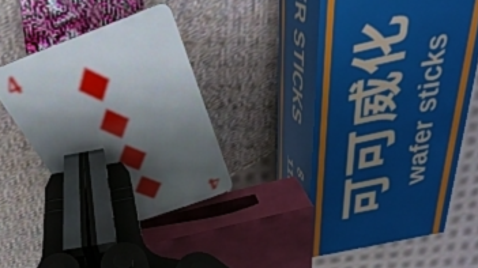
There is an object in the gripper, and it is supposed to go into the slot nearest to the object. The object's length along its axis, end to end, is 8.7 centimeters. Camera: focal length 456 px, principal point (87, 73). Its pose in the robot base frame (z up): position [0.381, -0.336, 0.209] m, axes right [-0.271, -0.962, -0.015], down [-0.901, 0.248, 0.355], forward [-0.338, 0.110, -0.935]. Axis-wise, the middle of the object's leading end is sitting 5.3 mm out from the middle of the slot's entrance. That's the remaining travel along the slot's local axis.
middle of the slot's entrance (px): (179, 218)
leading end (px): (162, 212)
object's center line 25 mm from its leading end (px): (142, 173)
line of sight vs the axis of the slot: 35°
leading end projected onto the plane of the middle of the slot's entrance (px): (165, 220)
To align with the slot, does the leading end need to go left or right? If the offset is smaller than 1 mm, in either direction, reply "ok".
right
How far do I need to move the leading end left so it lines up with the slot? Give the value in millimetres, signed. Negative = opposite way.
-5.8
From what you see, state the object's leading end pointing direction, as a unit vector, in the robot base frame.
[-0.95, -0.13, -0.27]
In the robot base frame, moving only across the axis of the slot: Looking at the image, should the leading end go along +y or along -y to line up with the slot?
-y
